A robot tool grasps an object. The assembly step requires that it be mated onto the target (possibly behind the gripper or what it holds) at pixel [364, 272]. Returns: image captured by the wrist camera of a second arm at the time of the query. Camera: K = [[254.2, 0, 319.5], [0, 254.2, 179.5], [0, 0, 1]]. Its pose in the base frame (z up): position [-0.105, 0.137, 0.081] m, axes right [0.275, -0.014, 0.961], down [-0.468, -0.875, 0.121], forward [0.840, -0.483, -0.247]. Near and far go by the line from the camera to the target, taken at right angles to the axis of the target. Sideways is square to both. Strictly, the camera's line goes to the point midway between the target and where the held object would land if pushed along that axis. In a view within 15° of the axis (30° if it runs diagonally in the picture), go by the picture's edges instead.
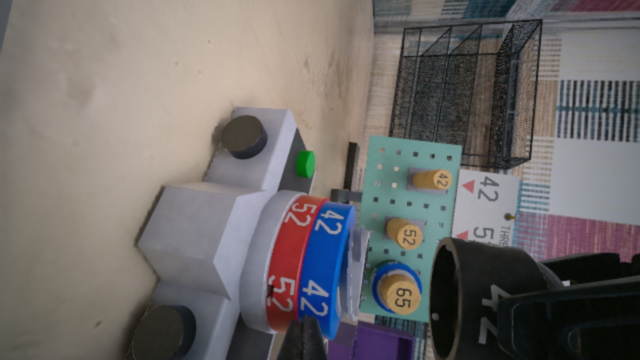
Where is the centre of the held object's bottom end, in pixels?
(441, 297)

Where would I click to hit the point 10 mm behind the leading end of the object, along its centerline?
(467, 302)

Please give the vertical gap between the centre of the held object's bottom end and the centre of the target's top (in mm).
32.2

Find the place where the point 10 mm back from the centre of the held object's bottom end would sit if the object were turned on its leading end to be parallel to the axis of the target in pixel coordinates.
(467, 303)

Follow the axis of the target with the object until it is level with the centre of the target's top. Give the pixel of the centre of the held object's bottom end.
(362, 280)

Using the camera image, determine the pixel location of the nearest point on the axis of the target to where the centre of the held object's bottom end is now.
(438, 287)

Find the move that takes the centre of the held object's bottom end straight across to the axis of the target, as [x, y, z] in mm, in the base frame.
[5.7, -1.1, 0.0]

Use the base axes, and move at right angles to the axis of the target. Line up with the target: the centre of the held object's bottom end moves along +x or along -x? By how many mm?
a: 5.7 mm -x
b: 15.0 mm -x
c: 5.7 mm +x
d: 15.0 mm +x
c

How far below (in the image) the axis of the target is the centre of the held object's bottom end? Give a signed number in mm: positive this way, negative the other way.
3.6

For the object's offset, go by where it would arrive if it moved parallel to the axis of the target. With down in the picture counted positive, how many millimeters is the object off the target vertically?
3.6 mm

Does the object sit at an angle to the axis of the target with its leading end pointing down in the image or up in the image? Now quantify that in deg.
1 degree down

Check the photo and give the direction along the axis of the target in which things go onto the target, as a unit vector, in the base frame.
[0.00, 0.00, -1.00]
